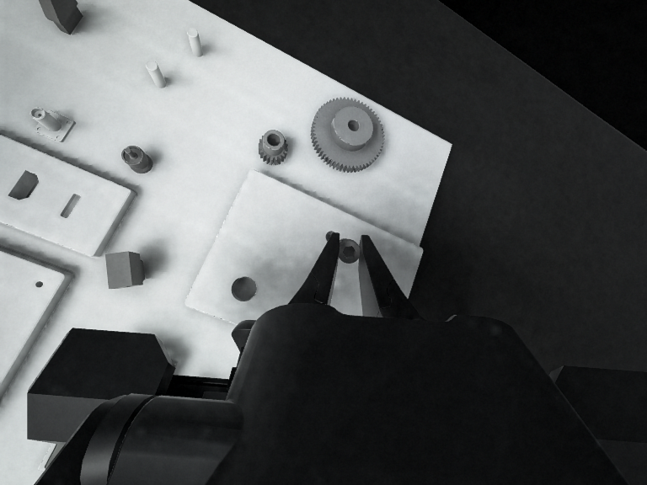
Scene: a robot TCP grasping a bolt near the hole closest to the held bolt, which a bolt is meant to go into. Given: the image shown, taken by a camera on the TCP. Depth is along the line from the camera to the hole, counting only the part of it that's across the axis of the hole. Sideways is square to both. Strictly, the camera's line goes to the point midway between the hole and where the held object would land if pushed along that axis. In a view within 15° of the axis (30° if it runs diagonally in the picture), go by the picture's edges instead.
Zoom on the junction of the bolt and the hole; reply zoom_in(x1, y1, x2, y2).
zoom_in(300, 200, 400, 300)
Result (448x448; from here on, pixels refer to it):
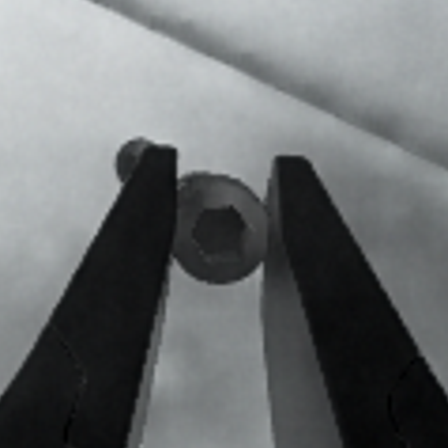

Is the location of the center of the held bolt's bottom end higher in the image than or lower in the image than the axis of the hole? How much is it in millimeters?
8.6 mm lower

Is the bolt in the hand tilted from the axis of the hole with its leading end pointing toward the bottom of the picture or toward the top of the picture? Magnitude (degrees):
9 deg up

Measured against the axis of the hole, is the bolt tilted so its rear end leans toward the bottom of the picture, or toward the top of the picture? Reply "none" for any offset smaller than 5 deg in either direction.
down
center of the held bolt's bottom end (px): [198, 198]
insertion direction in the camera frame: [-0.22, 0.13, 0.97]
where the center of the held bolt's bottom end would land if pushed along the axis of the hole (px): [145, 220]
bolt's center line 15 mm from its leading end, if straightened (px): [231, 183]
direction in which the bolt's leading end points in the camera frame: [-0.02, -0.15, 0.99]

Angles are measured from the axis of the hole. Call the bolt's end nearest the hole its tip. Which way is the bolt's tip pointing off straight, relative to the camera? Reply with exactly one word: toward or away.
away

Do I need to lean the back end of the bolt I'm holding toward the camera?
No.
